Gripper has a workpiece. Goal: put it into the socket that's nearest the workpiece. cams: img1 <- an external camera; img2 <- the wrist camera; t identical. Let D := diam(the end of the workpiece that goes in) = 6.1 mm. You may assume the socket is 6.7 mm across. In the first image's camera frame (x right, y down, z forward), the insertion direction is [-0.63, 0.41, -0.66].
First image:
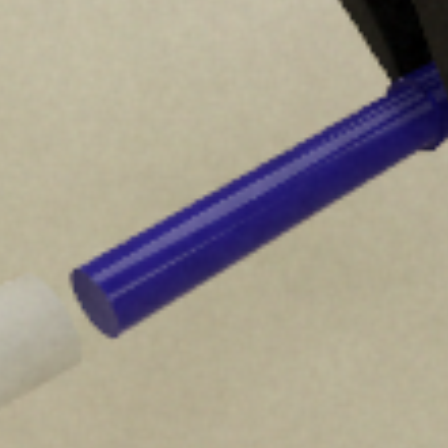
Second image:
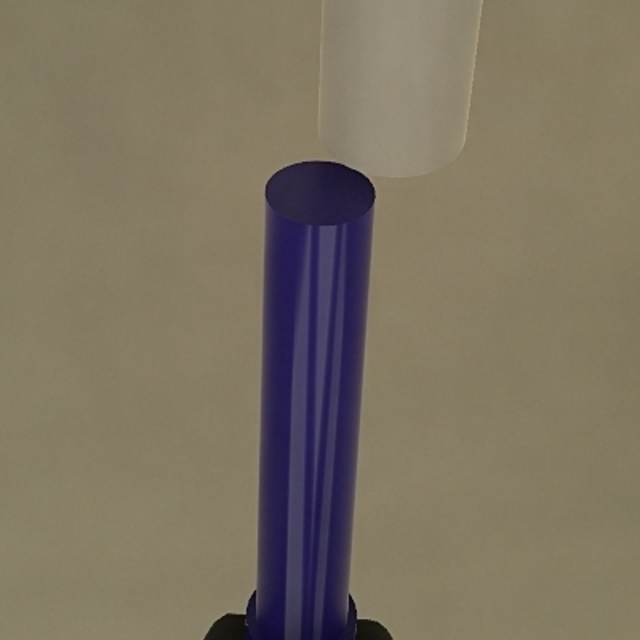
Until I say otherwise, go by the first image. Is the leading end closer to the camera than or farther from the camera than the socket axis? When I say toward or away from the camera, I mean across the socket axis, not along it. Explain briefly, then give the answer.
The first image: leading end at [94, 304], socket at [50, 320]
The second image: leading end at [320, 192], socket at [391, 130]
Let g be the gap along the axis, d the offset away from the first image's camera, and s the offset downward in the first image
s ≈ 0.5 mm
In the first image it looks 3.2 mm out along the axis: 0.94 g - 0.33 d = 3.2
In the second image it looks -3.6 mm across the axis (right is positive): 0.6 d - 0.8 s = -3.6
Solving: g = 1.5 mm, d = -5.3 mm
=> closer
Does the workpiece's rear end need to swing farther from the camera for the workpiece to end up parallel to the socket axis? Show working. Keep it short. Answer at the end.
Leading end at [94, 304]
30 mm back along its center line: [369, 142]
If it were straight, that would be at [366, 158]
The difference has a component of 10.5 px closer to the camera
At about 6.83 px/mm, that's 10.5 / 6.83 = 1.5 mm
Its rear end leans asin(1.5 / 30) = 3° that way, so its leading end points farther from the camera
=> yes
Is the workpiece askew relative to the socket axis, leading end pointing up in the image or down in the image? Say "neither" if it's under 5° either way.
neither
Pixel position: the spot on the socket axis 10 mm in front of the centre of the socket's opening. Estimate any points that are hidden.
[156, 264]
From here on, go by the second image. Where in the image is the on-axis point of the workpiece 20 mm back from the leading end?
[308, 450]
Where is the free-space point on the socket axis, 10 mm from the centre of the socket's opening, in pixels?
[380, 263]
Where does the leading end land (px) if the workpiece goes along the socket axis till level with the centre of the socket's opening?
[321, 169]
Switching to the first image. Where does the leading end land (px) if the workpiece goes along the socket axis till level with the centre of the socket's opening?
[76, 314]
